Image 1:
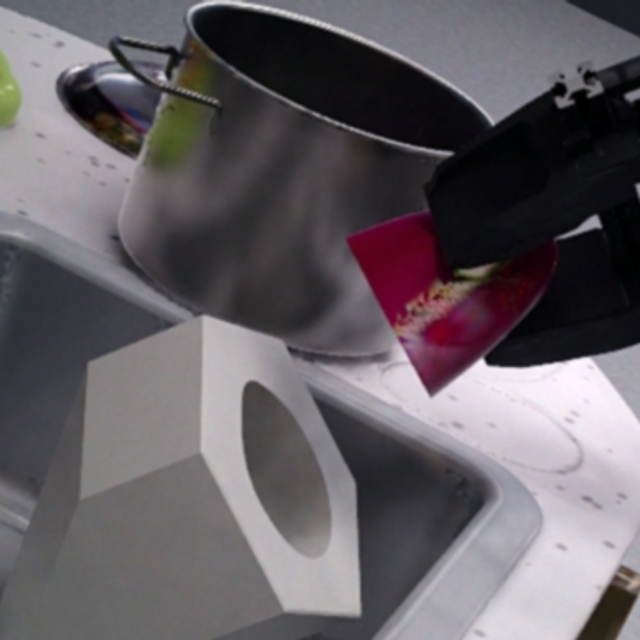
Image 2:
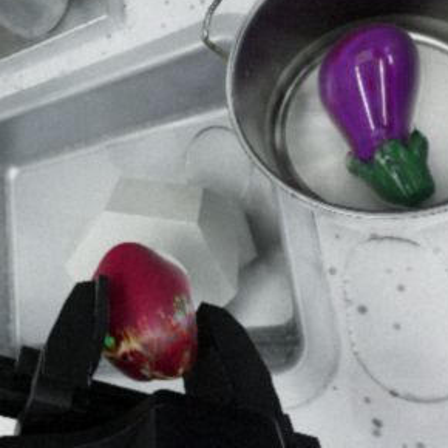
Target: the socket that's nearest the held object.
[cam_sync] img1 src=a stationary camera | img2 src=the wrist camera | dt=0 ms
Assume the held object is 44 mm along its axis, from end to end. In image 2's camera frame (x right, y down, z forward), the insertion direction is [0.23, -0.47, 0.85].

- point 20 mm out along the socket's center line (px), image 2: (139, 310)
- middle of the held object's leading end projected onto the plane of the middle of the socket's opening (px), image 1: (261, 369)
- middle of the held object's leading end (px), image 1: (388, 318)
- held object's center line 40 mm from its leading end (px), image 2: (147, 360)
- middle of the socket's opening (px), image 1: (285, 468)
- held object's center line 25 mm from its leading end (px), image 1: (480, 268)
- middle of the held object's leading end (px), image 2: (138, 290)
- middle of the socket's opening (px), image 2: (147, 280)
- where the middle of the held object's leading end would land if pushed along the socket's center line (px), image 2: (154, 237)
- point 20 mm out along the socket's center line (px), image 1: (358, 440)
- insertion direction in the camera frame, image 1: [-0.89, 0.34, 0.31]
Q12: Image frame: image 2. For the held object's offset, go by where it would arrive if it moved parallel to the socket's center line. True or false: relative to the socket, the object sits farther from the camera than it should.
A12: False
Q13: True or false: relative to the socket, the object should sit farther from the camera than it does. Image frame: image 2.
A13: True
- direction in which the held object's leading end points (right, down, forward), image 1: [-0.88, 0.47, 0.00]
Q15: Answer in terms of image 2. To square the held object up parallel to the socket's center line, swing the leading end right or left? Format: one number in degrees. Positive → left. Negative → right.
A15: -13
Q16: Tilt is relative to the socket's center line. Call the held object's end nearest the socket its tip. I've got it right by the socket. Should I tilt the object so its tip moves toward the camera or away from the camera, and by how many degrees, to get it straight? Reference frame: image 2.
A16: Tip toward the camera, 14°
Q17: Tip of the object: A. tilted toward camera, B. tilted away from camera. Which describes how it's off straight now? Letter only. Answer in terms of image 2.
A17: B
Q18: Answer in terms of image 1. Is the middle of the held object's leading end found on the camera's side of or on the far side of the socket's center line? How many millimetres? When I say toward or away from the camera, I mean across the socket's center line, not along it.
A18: far side, 9 mm
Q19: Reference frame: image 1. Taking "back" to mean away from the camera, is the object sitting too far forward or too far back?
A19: too far back
